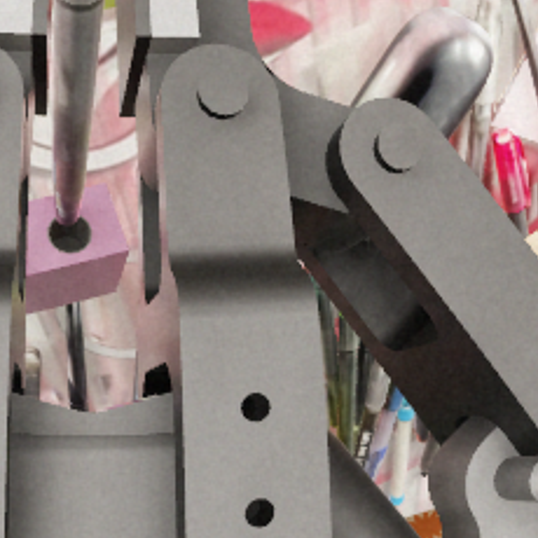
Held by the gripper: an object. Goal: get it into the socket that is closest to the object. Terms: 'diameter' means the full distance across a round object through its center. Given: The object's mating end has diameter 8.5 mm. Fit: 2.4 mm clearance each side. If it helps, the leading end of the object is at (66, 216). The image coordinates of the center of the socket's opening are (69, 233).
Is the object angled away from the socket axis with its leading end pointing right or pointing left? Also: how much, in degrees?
right, 1 degree
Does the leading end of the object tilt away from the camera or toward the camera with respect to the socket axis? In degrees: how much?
away, 4 degrees
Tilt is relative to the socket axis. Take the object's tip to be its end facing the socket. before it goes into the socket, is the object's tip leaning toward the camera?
no
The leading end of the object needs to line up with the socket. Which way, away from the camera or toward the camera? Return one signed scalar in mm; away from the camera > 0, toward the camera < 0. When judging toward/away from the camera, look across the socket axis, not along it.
-0.8
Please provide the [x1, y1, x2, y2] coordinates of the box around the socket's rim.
[49, 214, 90, 252]
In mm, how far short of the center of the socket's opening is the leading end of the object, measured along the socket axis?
11.3 mm
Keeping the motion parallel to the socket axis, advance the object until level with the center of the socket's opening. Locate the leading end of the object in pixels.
(65, 230)
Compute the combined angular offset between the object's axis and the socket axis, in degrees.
5 degrees
